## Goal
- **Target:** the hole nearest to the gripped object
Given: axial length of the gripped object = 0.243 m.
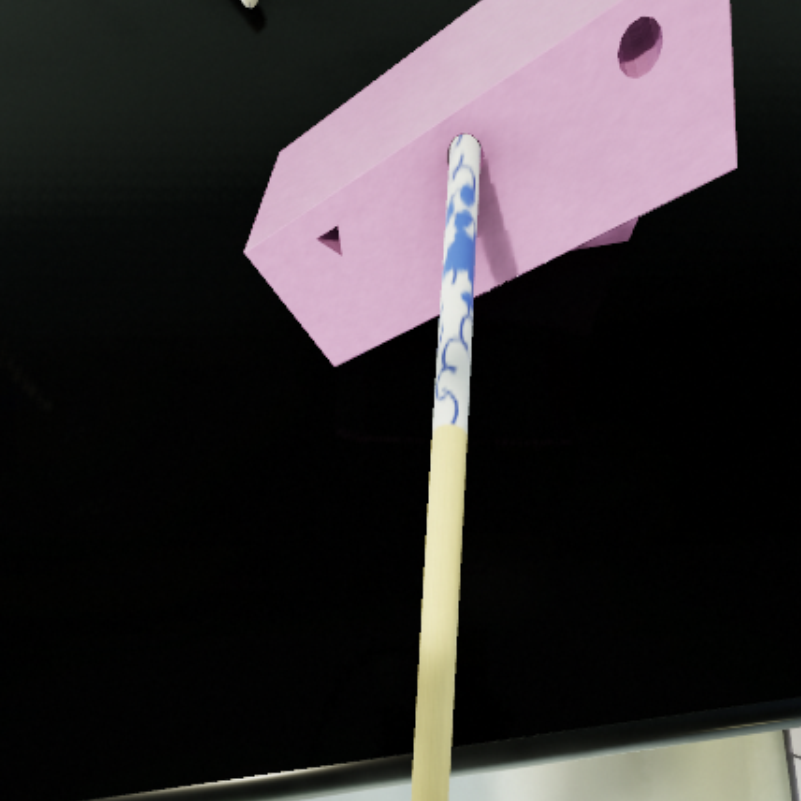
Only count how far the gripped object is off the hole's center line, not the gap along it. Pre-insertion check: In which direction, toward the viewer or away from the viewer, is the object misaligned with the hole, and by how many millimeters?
Toward the viewer, 1.9 mm
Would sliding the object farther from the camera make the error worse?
No
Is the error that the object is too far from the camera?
No
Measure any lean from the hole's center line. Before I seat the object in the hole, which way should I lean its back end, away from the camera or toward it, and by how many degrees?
Toward the camera, by 13 degrees.
